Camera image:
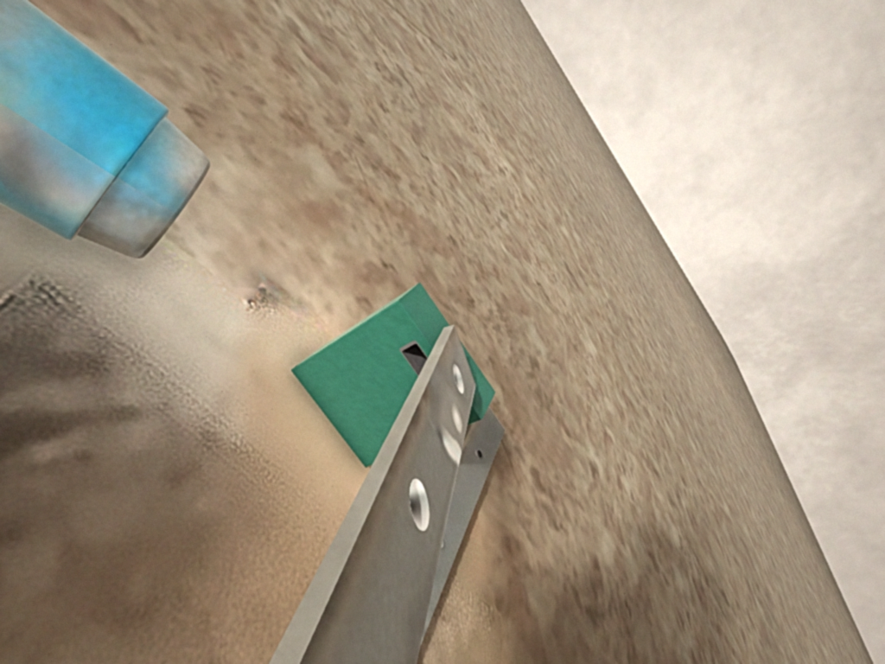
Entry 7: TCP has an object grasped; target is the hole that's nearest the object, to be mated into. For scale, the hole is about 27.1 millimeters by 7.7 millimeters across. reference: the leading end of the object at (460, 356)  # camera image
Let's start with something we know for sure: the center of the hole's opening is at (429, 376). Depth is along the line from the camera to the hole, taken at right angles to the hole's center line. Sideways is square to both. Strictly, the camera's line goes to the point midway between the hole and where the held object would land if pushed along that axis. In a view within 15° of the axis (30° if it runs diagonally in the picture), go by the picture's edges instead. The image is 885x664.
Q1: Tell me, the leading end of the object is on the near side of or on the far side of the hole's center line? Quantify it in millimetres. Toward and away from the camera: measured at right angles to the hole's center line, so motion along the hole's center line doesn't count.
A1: 16.7 mm to the near side

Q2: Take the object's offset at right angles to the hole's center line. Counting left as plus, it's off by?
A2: -4.6 mm

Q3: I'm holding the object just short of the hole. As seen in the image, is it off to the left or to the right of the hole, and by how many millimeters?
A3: To the right, 4.6 mm

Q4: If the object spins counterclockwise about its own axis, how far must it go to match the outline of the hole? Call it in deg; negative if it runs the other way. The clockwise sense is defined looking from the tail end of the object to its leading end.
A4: 15

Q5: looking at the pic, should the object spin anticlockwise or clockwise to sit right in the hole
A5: anticlockwise

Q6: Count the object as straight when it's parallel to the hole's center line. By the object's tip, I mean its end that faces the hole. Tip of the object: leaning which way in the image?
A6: Left

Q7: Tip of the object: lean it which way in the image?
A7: Right

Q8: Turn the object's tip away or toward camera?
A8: toward

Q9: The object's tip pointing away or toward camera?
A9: away

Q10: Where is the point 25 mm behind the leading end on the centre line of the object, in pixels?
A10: (450, 385)

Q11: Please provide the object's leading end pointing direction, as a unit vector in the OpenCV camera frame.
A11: [0.15, -0.29, 0.94]

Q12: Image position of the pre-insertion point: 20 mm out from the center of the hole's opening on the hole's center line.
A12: (407, 405)

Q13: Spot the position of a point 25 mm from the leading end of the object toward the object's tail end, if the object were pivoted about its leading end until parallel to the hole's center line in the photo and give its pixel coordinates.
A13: (434, 393)

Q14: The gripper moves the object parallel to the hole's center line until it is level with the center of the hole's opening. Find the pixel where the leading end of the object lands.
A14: (462, 353)

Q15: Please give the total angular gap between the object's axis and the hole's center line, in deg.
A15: 14
